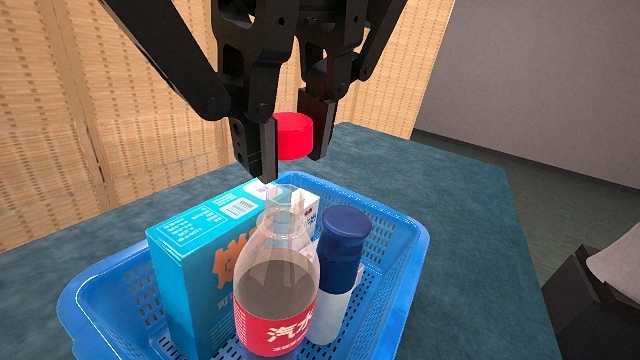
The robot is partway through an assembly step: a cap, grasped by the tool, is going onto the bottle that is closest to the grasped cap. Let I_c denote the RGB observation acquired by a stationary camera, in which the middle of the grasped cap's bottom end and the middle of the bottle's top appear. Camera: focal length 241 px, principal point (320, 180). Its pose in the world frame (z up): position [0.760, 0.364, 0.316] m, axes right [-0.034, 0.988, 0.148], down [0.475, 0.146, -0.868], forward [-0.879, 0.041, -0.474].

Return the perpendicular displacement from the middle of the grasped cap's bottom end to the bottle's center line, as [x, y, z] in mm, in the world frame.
[3.6, 2.1, 0.0]

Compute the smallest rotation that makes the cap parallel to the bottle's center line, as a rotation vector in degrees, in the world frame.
[-7, -6, 0]

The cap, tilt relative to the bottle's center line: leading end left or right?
right

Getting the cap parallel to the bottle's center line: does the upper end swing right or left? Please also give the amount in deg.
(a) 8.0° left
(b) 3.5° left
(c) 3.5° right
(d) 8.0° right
d

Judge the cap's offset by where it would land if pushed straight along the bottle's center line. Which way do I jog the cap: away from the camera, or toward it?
toward

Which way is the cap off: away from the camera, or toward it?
away

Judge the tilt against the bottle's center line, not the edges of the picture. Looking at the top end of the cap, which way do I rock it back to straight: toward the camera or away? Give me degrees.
Away from the camera, 5.0°

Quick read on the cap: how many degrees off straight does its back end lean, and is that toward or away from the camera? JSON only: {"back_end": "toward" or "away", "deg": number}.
{"back_end": "toward", "deg": 5.0}

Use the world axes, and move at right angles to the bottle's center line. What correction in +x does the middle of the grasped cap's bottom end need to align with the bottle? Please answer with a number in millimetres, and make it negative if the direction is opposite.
4

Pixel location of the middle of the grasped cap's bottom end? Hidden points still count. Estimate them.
(286, 148)

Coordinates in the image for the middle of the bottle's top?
(285, 193)

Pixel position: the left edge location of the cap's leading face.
(260, 149)

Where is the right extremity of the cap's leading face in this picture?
(312, 148)

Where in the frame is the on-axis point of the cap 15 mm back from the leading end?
(285, 123)

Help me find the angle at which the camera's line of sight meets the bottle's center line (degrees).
57.4°

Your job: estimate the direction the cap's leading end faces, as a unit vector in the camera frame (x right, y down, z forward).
[-0.02, 0.83, 0.56]

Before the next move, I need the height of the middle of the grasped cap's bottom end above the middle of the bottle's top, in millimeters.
27 mm

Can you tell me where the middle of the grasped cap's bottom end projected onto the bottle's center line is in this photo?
(289, 151)

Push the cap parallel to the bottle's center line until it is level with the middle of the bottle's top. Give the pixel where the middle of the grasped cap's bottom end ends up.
(283, 190)
